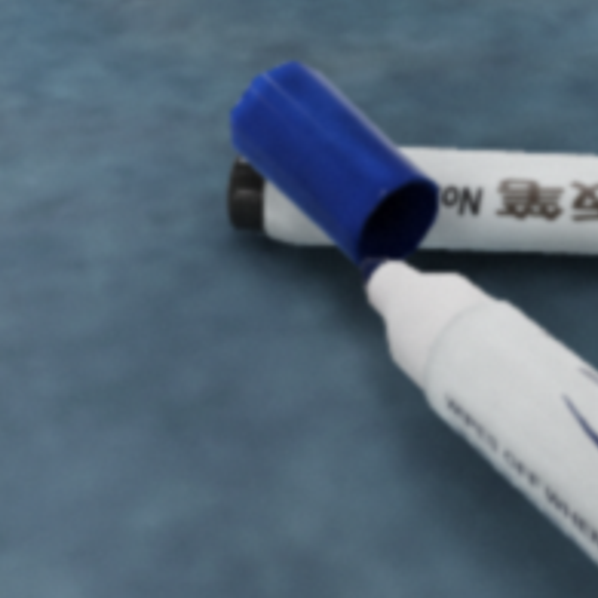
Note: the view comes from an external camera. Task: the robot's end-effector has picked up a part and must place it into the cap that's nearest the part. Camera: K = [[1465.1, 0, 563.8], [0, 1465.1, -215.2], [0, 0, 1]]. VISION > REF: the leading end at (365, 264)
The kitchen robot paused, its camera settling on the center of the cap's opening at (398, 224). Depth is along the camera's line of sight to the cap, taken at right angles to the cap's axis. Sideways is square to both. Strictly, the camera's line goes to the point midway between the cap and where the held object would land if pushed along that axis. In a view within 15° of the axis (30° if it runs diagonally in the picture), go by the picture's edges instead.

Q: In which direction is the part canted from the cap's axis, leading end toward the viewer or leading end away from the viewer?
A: Away

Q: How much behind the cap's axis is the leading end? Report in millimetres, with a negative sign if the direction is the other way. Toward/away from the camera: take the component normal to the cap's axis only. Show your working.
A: Leading end at (365, 264), cap at (398, 224)
Gap along the axis ≈ 2.4 mm
Pushed straight in, it lands at (355, 253)
Its miss has a component of 12.3 px toward the viewer
Scale that way ≈ 4.23 px/mm
Offset = 12.3 / 4.23 = 2.9 mm
So: -2.9

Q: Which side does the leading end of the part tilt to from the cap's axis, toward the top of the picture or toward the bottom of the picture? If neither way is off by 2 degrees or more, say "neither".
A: Down
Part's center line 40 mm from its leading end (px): (543, 417)
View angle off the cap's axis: 56 degrees
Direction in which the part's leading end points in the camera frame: [-0.60, -0.17, 0.78]
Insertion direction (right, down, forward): [-0.68, -0.38, 0.63]
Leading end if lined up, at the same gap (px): (408, 234)
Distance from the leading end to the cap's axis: 7.2 mm
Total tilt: 16 degrees
